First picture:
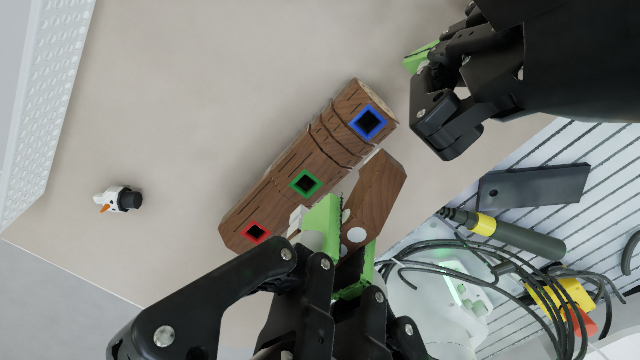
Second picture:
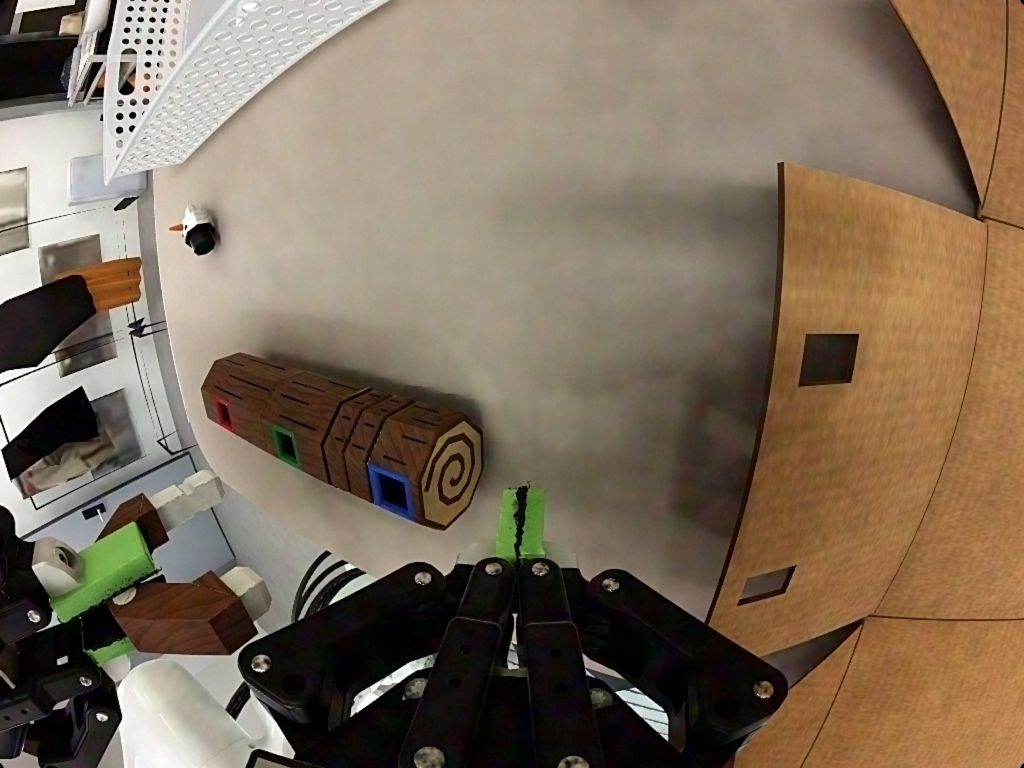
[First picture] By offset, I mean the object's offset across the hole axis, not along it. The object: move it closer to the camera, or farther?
Farther

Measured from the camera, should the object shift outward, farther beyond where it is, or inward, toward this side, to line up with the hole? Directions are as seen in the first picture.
Outward

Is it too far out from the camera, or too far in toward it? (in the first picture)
Too far in toward the camera, 2 mm.
